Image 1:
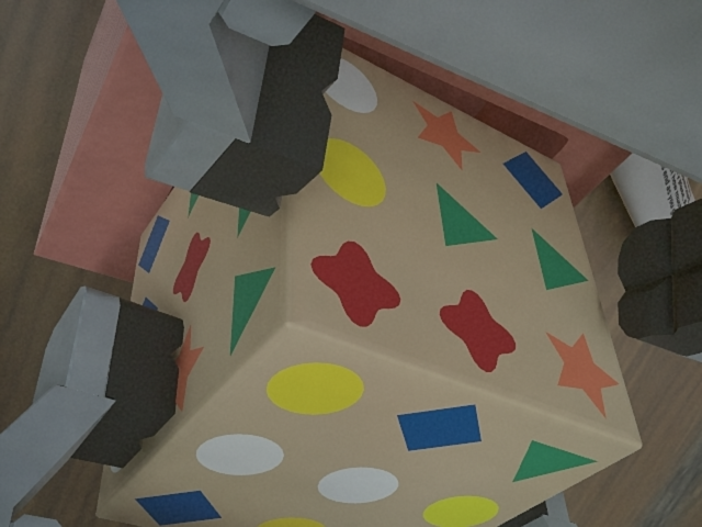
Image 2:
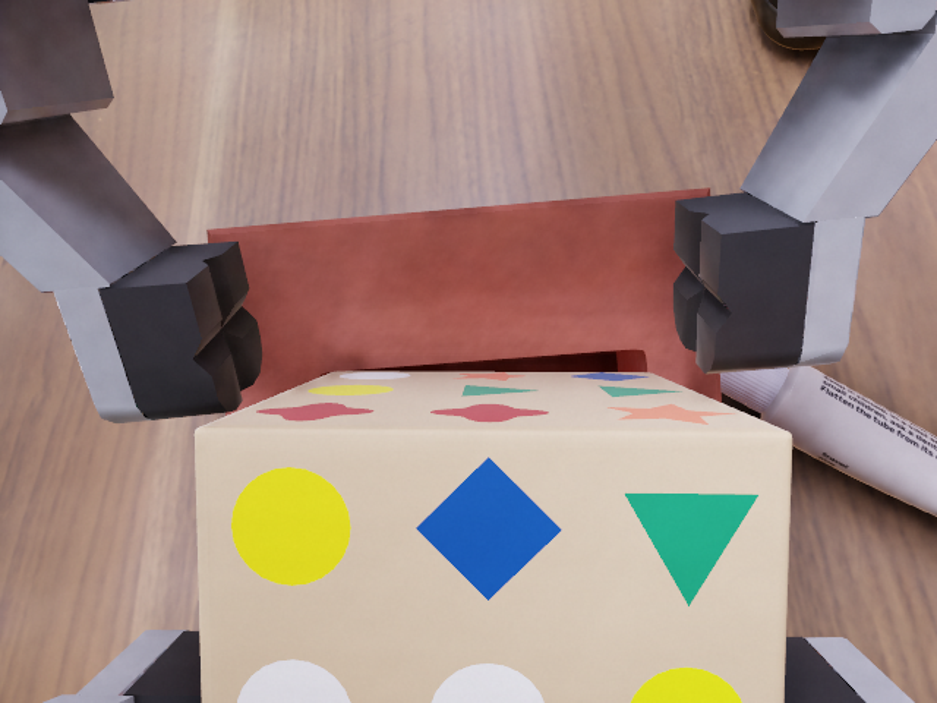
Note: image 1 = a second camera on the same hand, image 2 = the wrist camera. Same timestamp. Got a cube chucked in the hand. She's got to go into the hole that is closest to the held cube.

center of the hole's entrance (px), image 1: (347, 190)
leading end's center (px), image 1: (344, 199)
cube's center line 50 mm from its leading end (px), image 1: (356, 444)
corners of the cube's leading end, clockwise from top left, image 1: (289, 16), (562, 162), (380, 323), (139, 234)
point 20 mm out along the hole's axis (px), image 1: (352, 274)
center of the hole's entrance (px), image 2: (492, 521)
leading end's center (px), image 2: (490, 529)
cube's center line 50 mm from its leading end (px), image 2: (488, 684)
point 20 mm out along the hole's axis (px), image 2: (493, 563)
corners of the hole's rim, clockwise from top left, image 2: (318, 372), (646, 348), (665, 668), (347, 686)
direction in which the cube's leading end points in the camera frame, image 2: [0.04, -0.07, 1.00]
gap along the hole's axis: 1.9 mm
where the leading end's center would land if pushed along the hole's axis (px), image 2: (490, 525)
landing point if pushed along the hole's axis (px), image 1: (343, 192)
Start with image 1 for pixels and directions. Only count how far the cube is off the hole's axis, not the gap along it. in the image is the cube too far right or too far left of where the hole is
too far left
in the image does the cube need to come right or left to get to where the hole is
right
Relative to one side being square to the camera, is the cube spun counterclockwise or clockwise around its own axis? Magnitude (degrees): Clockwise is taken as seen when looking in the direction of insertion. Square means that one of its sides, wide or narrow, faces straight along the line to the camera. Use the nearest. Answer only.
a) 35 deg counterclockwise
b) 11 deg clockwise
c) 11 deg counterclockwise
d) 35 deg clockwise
d
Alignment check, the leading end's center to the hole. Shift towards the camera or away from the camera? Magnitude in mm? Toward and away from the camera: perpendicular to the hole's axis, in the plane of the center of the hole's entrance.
towards, 0.4 mm
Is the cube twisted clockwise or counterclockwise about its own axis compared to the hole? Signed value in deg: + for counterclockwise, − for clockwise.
-4
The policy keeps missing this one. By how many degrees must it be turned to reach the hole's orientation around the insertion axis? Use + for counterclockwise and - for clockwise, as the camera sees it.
4°
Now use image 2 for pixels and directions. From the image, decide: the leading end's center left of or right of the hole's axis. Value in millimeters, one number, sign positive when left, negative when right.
0.4
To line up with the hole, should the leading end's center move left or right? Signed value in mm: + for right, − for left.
0.4
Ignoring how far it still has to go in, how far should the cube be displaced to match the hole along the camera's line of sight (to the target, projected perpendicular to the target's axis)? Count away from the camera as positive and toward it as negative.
-0.8 mm
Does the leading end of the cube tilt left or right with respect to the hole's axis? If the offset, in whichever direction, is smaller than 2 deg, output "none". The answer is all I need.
none
